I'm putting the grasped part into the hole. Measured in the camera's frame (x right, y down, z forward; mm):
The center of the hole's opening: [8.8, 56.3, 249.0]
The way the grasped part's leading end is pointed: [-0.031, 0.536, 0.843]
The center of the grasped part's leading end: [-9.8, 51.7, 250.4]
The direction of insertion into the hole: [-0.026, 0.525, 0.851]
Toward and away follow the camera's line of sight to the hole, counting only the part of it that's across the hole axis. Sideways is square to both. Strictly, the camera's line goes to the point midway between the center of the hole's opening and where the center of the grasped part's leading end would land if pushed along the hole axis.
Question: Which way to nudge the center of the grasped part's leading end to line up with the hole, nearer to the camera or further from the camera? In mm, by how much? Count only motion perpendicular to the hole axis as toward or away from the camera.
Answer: Nearer, 3.4 mm
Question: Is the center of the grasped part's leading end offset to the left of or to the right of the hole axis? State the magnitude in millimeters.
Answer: Left, 18.9 mm
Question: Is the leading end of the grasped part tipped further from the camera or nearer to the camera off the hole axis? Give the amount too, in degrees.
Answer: Nearer, 1°
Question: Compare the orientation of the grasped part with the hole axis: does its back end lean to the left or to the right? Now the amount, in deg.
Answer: 0°
